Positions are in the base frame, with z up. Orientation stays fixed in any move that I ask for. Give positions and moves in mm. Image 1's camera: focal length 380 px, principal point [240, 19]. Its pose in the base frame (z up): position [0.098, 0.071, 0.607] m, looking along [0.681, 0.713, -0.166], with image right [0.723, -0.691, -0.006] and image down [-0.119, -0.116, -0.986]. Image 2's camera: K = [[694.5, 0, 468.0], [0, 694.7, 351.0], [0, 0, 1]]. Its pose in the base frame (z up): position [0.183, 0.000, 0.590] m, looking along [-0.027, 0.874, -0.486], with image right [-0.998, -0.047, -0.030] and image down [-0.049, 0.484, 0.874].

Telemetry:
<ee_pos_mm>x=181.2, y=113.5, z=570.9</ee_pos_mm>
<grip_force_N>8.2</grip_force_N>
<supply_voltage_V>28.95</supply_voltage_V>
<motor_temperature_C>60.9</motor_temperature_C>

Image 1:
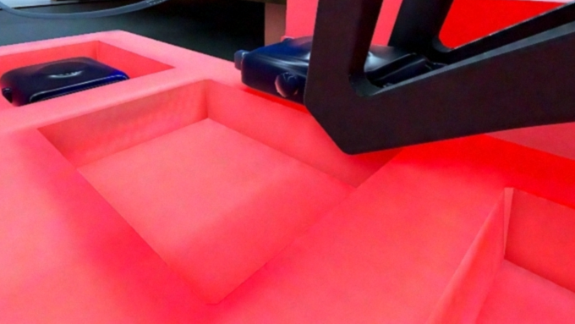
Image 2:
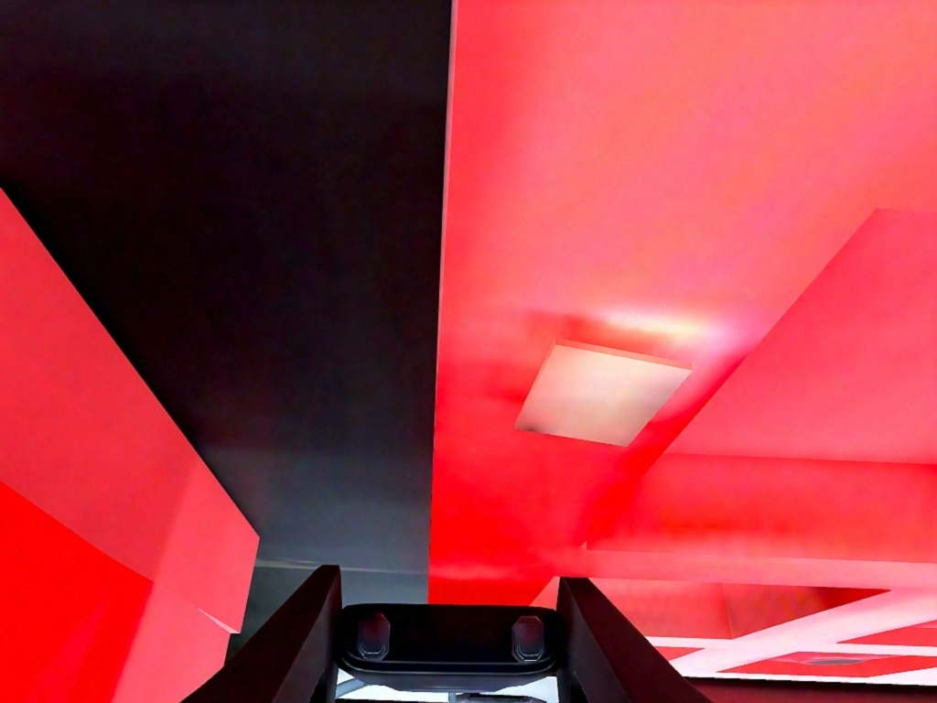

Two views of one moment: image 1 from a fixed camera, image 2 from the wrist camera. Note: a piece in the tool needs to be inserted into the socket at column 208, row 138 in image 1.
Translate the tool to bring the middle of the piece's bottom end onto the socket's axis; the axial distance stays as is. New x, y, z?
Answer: x=143.3, y=118.1, z=570.9
